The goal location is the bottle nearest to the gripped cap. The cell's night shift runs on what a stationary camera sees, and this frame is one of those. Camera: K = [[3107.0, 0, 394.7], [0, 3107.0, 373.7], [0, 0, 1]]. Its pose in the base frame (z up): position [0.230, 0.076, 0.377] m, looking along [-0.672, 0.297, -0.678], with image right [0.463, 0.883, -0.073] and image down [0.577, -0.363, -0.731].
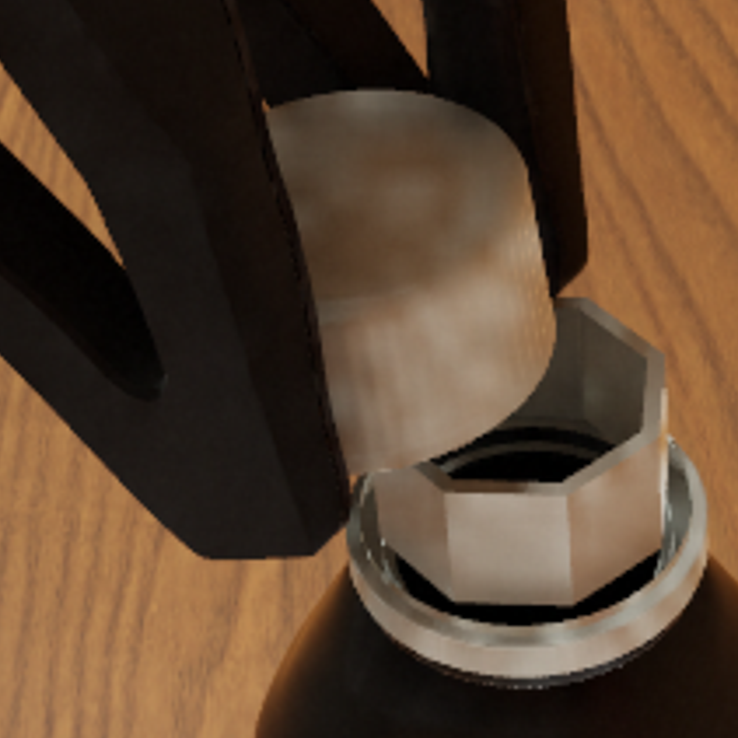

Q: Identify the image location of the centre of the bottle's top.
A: (518, 392)

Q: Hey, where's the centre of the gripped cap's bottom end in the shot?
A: (367, 351)

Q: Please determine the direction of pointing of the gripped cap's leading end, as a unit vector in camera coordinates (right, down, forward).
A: [0.15, 0.77, 0.62]

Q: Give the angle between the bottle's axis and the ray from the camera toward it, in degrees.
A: 46.8°

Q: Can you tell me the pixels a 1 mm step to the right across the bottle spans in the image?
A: 12.7

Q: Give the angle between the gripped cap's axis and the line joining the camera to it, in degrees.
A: 52.0°

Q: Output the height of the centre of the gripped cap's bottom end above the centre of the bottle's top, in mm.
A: 3.9 mm

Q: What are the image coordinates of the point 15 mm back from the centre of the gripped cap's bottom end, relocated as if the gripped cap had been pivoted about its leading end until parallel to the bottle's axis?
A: (352, 205)

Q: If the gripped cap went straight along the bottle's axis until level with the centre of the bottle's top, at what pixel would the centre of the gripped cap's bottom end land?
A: (371, 387)

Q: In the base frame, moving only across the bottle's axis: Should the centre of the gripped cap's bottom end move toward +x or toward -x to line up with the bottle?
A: +x

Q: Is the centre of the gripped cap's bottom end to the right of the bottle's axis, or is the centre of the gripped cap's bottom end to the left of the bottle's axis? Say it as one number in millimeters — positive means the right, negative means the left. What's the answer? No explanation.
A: -11.5

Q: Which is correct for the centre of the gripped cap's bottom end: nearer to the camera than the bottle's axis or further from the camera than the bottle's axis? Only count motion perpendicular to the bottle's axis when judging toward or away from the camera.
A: further

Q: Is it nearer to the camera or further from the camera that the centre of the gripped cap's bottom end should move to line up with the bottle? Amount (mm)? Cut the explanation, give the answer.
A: nearer, 2.0 mm

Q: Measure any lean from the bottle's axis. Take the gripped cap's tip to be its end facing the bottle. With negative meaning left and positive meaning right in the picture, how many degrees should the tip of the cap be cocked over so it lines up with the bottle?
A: -4.2°

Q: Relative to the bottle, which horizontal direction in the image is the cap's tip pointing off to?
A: Right

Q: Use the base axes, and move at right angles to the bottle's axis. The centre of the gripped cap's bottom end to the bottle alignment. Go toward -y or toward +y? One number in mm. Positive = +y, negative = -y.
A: 9.6

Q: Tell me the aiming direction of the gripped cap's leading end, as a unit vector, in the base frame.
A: [0.09, 0.04, -0.99]

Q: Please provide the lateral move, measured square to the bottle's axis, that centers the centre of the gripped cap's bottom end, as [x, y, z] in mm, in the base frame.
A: [6.7, 9.6, 0.0]

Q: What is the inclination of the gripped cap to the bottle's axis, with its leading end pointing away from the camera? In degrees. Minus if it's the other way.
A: -4.0
